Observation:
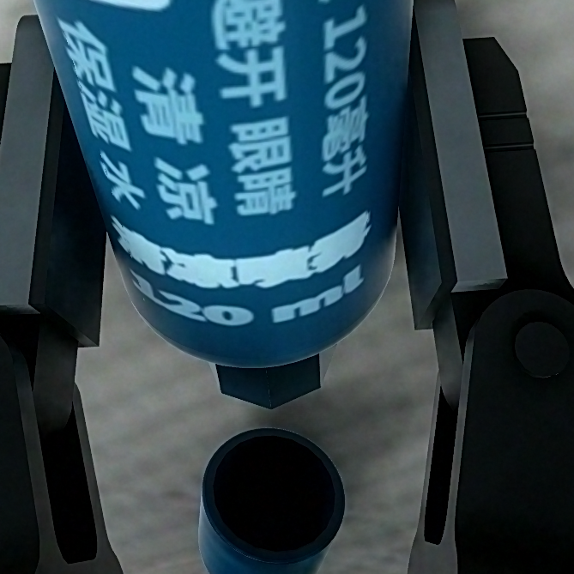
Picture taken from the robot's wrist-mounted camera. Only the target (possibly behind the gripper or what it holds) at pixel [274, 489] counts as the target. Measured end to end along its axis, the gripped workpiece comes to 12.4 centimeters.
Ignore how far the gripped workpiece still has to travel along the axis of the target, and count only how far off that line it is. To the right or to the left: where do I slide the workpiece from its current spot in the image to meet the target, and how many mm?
To the right, 7 mm
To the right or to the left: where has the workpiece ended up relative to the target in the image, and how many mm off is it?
To the left, 7 mm
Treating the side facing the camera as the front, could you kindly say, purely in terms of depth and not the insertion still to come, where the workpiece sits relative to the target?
Behind it
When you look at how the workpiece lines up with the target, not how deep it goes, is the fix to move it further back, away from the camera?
No
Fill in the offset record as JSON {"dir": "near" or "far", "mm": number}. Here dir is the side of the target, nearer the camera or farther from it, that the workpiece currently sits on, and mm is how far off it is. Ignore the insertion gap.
{"dir": "far", "mm": 1}
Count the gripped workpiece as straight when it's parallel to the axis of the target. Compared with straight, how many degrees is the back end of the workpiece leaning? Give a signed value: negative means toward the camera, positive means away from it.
-11°
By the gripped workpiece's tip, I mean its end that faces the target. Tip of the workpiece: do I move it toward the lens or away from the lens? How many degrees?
Toward the lens, 11°
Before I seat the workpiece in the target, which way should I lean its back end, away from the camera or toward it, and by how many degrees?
Away from the camera, by 11 degrees.
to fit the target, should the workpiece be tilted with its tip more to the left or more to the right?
left
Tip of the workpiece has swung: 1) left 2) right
2
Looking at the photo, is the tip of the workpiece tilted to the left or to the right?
To the right.
